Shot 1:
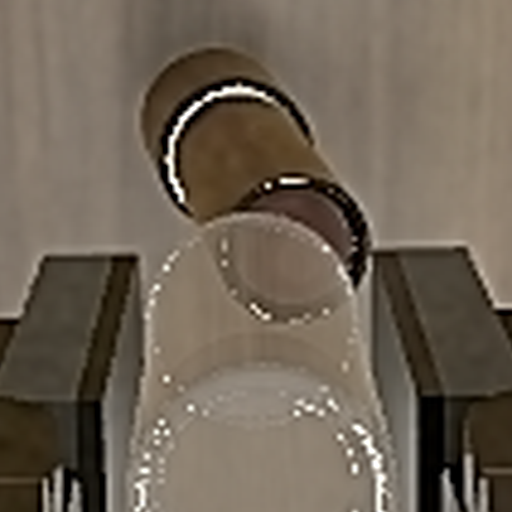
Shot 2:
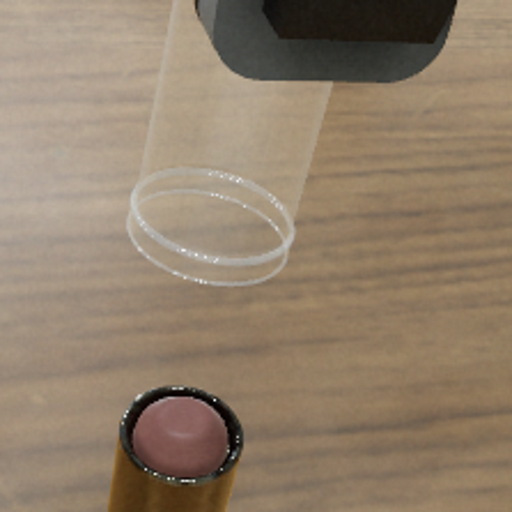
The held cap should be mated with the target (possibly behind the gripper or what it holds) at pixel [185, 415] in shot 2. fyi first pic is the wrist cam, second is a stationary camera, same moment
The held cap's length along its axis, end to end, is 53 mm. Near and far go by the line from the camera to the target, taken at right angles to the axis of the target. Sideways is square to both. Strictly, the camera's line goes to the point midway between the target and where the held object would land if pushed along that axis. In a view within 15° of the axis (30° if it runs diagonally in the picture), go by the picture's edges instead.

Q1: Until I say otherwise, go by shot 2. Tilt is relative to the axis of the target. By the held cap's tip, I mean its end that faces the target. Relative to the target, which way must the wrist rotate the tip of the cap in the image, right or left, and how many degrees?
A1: Right, 2 degrees

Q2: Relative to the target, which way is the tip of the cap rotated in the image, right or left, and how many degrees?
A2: Left, 2 degrees

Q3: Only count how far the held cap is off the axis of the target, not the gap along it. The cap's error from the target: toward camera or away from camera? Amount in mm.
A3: Away from camera, 7.9 mm.

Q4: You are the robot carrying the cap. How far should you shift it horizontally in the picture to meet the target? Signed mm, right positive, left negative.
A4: +1.5 mm

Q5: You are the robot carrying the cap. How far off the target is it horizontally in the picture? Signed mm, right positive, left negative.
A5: -1.5 mm

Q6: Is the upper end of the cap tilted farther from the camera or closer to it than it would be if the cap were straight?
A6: farther

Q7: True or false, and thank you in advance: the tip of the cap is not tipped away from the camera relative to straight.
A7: True
